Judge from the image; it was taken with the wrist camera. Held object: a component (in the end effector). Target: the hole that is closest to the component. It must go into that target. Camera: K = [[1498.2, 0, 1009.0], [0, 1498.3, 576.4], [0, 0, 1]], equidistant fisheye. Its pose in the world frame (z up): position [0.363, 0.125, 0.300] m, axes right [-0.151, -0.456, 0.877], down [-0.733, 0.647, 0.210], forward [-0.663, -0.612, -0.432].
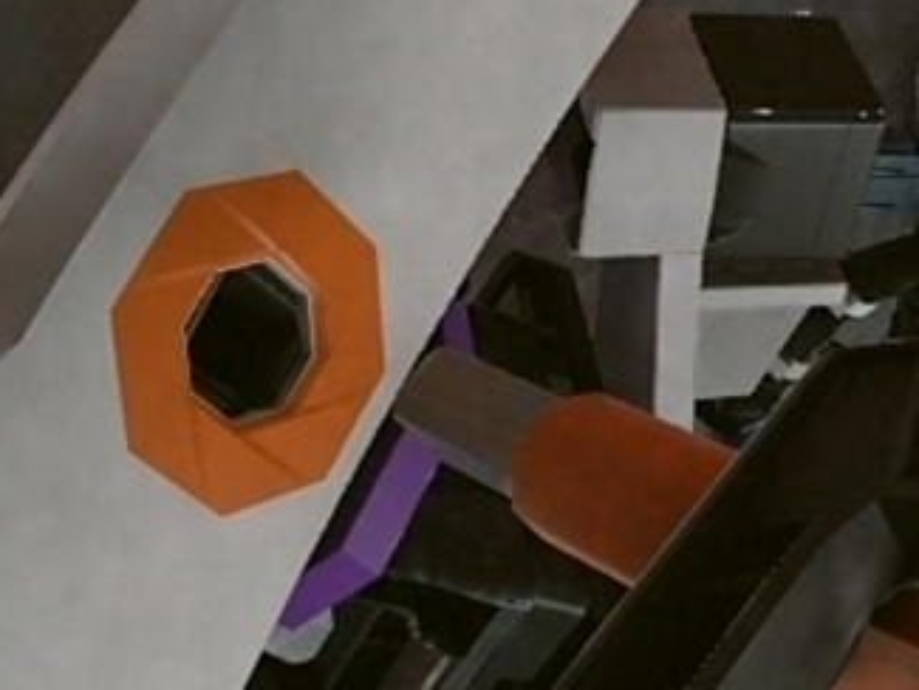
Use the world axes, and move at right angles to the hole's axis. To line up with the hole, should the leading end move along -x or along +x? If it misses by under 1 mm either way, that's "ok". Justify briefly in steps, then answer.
Move toward the bottom of the picture ≈ -1.7 mm, along [-0.71, 0.70, 0.00]
Move to the far side ≈ -7.7 mm, along [-0.70, -0.71, 0.00]
x: -1.7 × -0.71 + -7.7 × -0.7 = 6.6 mm
Answer: +x
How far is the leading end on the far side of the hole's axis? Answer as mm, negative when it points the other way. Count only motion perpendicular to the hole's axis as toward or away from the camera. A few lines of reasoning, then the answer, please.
Leading end at (425, 394), hole at (256, 342)
Gap along the axis ≈ 18.2 mm
Pushed straight in, it lands at (313, 371)
Its miss has a component of 61.4 px to the far side
Scale that way ≈ 7.93 px/mm
Offset = 61.4 / 7.93 = 7.7 mm
Answer: +7.7
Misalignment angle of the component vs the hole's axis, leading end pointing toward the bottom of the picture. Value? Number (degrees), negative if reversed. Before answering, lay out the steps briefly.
Leading end at (425, 394)
50 mm back along its center line: (812, 582)
If it were straight, that would be at (873, 490)
The difference has a component of 100.7 px toward the bottom of the picture
At about 13.92 px/mm, that's 100.7 / 13.92 = 7.2 mm
Its back end leans asin(7.2 / 50) = 8° that way, so its leading end points toward the top of the picture
Answer: -8
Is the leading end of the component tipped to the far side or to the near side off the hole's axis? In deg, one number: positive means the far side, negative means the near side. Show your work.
If it were straight, the component would be seen about 41° from end-on
It's seen about 37° from end-on
Its back end leans 41 - 37 = 4° to the near side, so its leading end points to the far side
Answer: +4
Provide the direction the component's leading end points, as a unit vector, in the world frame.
[0.04, -0.16, -0.99]
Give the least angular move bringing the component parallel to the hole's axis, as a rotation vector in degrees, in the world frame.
[9, 3, 0]
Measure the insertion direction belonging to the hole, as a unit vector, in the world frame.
[0.00, 0.00, -1.00]
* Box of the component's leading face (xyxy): [382, 344, 467, 443]
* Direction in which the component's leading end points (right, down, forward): [-0.80, -0.34, 0.50]
